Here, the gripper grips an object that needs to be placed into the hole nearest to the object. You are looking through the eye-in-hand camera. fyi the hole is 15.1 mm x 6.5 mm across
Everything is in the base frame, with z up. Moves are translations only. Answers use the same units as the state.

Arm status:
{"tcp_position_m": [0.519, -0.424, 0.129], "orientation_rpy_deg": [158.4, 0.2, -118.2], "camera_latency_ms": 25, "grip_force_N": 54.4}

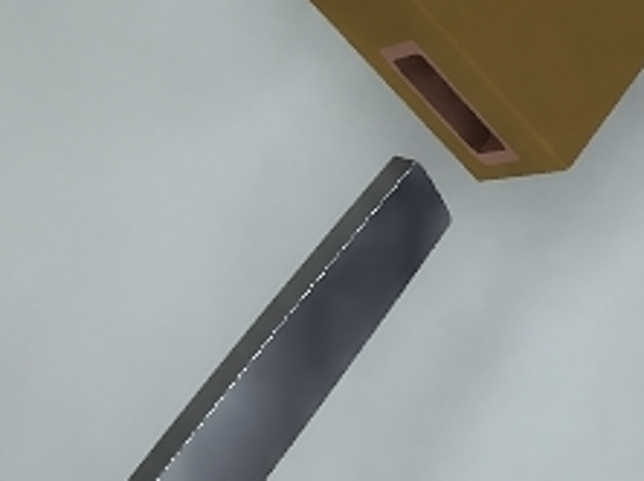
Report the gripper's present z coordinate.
0.129 m
